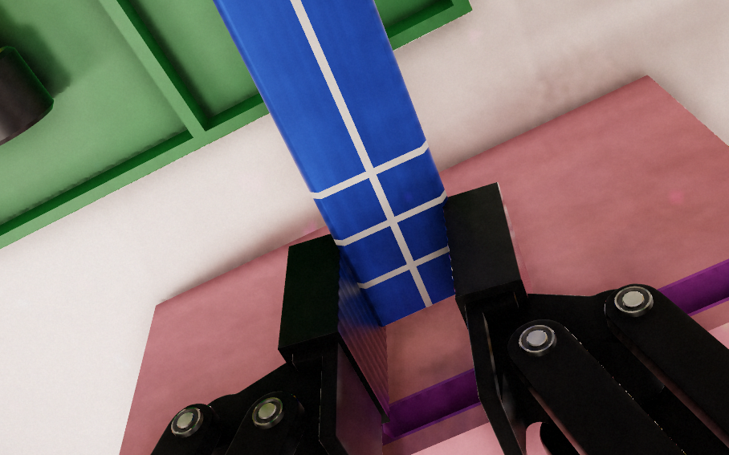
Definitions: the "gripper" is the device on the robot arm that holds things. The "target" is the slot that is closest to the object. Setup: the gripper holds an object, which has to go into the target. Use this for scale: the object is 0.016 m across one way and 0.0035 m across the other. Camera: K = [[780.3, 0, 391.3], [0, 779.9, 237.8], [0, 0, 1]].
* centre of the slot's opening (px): (441, 400)
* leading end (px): (428, 303)
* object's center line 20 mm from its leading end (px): (381, 196)
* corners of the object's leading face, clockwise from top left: (375, 318), (474, 273), (482, 287), (380, 333)
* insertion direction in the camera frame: [0.42, 0.75, 0.51]
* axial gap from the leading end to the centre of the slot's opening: 10.0 mm
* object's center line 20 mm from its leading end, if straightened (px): (367, 196)
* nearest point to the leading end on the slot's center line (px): (412, 353)
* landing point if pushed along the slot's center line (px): (454, 349)
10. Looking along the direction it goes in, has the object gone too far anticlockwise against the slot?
Yes
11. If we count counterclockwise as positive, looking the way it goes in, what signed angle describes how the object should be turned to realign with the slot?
-6°
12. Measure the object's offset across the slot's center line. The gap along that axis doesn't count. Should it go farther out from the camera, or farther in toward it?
Farther in toward the camera, 8.2 mm.
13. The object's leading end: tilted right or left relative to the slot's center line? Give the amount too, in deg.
4° left
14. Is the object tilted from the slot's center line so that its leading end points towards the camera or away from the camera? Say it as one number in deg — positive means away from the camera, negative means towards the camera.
5
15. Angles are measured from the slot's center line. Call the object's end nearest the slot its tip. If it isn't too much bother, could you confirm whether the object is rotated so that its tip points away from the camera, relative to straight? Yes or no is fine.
Yes
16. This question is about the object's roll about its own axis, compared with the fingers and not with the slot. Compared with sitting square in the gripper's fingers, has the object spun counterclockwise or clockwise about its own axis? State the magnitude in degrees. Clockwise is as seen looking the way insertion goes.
13° counterclockwise
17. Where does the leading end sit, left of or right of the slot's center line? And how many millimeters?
5.4 mm right
